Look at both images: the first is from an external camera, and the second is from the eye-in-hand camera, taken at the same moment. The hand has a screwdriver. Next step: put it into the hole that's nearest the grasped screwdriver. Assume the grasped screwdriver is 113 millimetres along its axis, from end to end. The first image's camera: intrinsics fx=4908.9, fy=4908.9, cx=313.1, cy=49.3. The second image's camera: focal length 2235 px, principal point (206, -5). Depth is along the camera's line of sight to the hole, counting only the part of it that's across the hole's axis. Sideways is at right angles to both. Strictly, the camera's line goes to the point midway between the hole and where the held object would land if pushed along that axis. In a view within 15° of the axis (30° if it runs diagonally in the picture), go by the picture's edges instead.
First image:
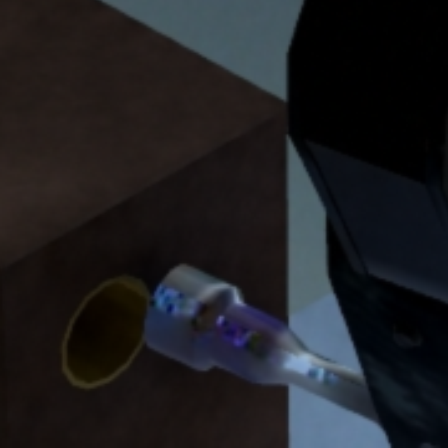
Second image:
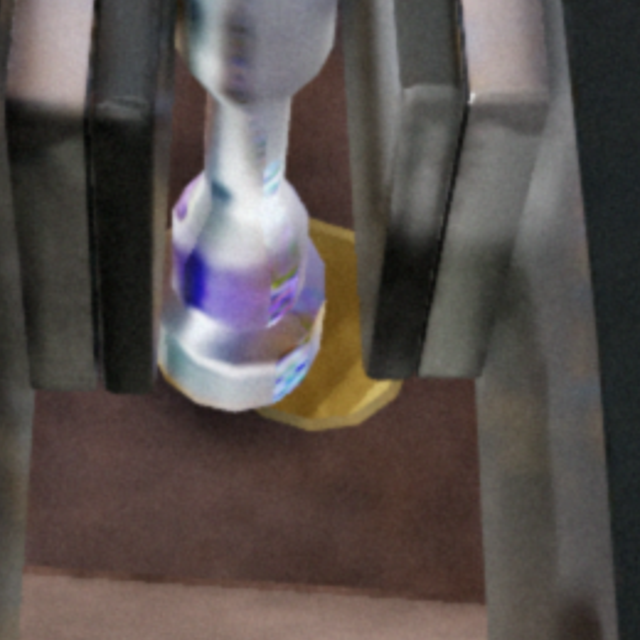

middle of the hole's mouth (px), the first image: (107, 332)
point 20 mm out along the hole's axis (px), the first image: (229, 406)

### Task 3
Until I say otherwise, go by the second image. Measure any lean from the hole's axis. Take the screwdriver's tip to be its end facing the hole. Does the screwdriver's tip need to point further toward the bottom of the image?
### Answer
No

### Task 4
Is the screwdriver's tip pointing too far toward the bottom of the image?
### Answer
Yes
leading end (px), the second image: (234, 330)
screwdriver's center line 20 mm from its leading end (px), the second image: (242, 171)

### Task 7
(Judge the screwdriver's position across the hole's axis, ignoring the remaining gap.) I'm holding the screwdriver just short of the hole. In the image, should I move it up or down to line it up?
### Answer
up

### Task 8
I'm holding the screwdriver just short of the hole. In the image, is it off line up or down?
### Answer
down
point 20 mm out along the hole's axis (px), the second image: (403, 197)
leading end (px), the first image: (168, 306)
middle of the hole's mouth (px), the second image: (308, 320)
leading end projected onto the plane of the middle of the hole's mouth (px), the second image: (218, 353)
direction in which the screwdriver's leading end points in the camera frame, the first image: [-0.84, -0.35, 0.40]
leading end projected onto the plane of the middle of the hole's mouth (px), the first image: (143, 291)

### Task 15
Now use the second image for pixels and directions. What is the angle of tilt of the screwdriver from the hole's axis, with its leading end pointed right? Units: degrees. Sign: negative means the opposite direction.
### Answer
+12.4

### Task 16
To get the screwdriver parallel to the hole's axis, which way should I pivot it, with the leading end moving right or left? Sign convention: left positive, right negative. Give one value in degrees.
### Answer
+12.4

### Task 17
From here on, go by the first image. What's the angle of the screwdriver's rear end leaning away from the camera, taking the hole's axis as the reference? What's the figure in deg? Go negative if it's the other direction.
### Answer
+11.8

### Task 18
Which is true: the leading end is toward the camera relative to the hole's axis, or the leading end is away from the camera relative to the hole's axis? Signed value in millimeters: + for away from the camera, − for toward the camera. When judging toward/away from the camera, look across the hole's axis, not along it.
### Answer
+2.0

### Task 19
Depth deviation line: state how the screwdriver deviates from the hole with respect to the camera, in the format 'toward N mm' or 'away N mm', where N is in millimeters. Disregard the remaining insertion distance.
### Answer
away 2.0 mm
